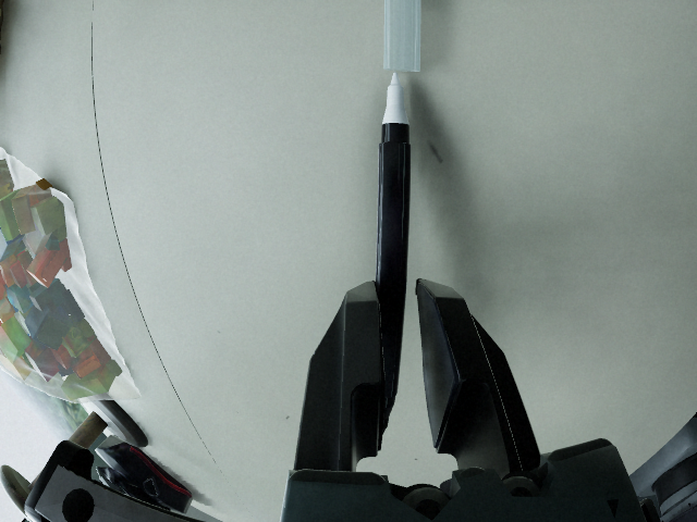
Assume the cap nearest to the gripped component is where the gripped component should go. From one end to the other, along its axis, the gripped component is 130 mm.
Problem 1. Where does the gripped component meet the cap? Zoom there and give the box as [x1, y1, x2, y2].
[350, 50, 460, 160]
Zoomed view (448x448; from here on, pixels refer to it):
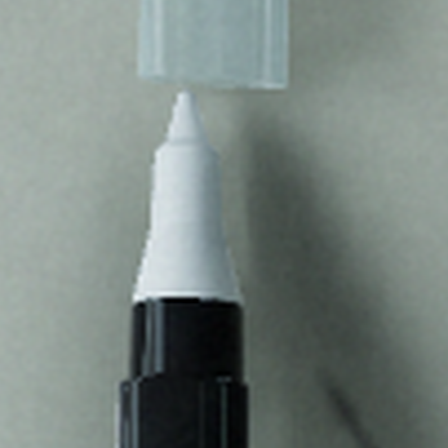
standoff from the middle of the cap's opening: 0.5 mm
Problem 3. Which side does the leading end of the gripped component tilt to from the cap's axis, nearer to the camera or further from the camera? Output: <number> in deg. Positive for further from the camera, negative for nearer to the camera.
16.8
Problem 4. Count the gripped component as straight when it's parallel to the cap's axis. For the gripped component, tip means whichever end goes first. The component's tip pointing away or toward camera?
away
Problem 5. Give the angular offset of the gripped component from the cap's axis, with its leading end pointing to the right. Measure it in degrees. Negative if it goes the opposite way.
-1.7
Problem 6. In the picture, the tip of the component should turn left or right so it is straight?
right
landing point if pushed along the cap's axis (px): (187, 82)
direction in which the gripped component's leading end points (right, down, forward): [0.01, -0.97, -0.23]
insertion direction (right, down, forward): [0.00, -0.87, -0.50]
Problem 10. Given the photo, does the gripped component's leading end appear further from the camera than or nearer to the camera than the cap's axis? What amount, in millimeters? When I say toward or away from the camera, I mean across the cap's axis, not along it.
Can't tell exactly from this view: probably between 1.0 mm nearer and 22.0 mm further. I'd look again from closer, or from another side.
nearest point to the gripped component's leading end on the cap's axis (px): (214, 89)
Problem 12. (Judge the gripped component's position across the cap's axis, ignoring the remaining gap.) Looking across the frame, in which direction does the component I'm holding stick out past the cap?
To the left.
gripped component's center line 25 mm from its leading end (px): (186, 407)
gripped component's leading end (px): (187, 89)
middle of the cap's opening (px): (214, 82)
